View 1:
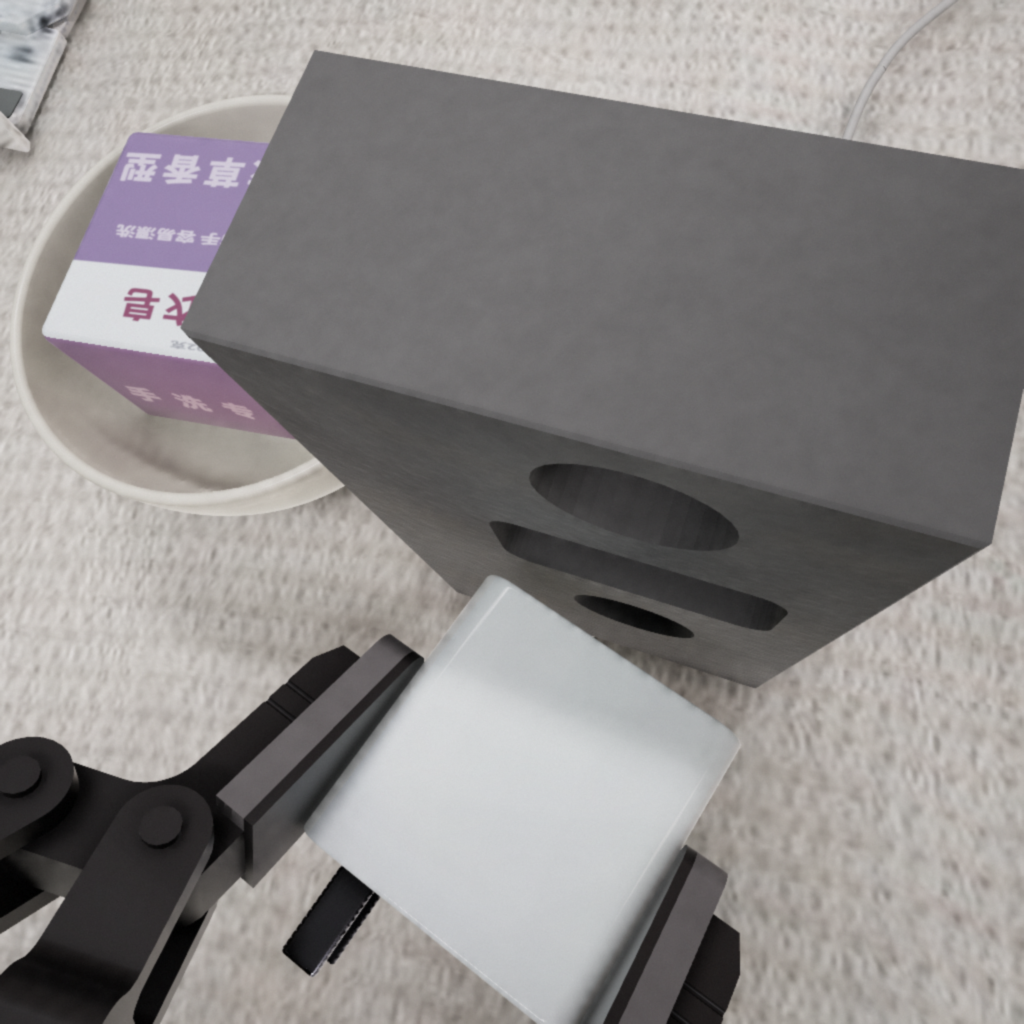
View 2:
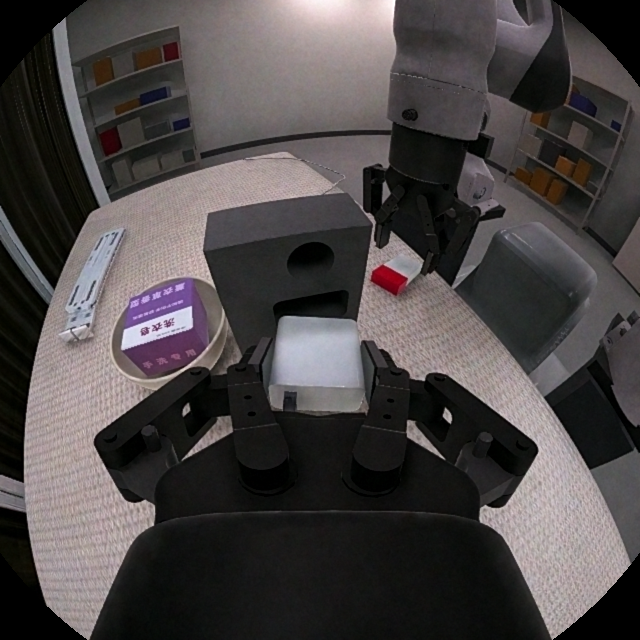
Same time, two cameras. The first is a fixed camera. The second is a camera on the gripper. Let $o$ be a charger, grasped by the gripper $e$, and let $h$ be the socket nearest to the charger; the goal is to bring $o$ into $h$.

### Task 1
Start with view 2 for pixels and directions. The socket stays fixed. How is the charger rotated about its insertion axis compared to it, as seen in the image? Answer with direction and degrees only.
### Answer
clockwise 4.3 degrees
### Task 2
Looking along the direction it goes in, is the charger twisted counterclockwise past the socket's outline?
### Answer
No.
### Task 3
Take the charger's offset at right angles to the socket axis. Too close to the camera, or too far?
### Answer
Too far.
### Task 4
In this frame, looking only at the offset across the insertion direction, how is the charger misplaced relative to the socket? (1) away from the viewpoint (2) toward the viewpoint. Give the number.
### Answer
1
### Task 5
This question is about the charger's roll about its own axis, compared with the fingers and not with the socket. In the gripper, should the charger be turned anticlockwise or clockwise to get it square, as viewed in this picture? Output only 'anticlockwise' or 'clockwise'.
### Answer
anticlockwise
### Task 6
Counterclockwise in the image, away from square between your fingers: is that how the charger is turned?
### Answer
No
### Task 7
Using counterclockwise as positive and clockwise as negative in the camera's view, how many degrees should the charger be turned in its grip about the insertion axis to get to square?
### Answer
+1.8°
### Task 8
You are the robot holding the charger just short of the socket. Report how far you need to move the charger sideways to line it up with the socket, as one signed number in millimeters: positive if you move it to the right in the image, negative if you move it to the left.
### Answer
+1.0 mm
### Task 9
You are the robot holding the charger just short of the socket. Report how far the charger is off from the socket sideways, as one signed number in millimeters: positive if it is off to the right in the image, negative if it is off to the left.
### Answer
-1.0 mm
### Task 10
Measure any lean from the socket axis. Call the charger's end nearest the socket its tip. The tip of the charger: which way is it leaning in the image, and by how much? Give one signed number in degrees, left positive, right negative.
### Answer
-13.3°
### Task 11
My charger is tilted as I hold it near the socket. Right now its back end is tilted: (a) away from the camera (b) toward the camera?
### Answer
b
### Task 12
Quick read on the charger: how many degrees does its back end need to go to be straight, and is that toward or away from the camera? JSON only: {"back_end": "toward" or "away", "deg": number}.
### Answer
{"back_end": "away", "deg": 10.8}
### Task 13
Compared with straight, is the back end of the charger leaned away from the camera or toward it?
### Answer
Toward the camera
